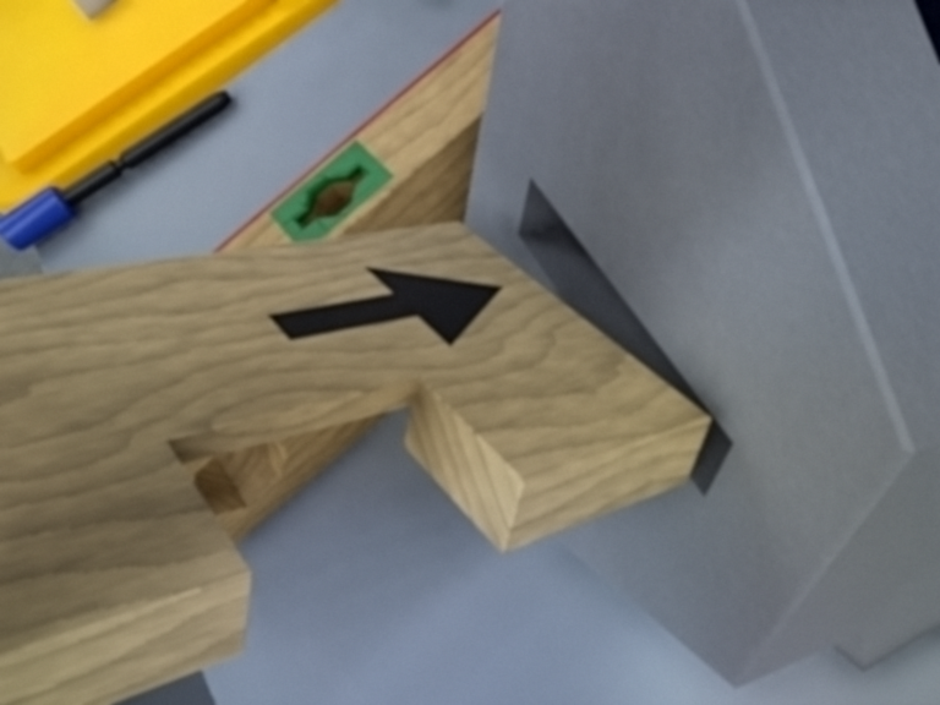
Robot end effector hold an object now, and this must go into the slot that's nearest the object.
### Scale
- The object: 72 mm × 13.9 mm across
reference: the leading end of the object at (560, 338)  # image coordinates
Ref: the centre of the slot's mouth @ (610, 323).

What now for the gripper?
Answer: Tilt the object's back end 13.1 degrees away from the camera, pivoting on its leading end. Turn it 10.8 degrees clockwise, as seen from its back end. Then guide it straight in.
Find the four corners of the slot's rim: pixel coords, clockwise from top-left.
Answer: (530, 176), (733, 443), (704, 497), (517, 234)
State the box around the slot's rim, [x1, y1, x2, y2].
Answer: [517, 176, 733, 497]
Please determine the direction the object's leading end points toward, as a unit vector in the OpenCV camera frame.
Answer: [0.80, -0.18, 0.58]
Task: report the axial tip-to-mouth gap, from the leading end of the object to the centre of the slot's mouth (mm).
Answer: 11.1 mm
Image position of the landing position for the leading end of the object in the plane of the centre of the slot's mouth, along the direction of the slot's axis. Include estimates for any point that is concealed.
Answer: (610, 326)
